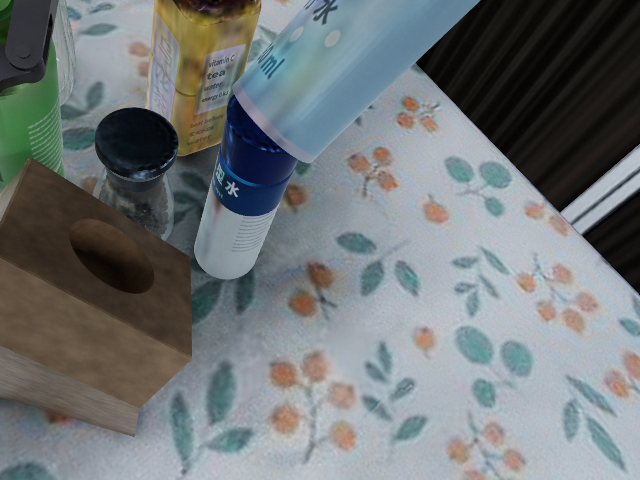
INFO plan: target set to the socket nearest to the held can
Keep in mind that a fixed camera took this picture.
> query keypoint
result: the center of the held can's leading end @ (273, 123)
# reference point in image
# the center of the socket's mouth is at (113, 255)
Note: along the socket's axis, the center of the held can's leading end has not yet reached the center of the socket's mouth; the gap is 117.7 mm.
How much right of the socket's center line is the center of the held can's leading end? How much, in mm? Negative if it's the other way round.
+13.0

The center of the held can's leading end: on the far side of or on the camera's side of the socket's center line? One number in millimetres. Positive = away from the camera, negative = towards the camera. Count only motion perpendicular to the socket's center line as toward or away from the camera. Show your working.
Leading end at (273, 123), socket at (113, 255)
Gap along the axis ≈ 117.7 mm
Pushed straight in, it lands at (121, 283)
Its miss has a component of 16.0 px towards the camera
Scale that way ≈ 1.01 px/mm
Offset = 16.0 / 1.01 = 15.8 mm
Answer: -15.8
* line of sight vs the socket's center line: 59°
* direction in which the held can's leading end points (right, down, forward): [-0.70, 0.65, 0.29]
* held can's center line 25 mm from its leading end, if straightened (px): (310, 85)
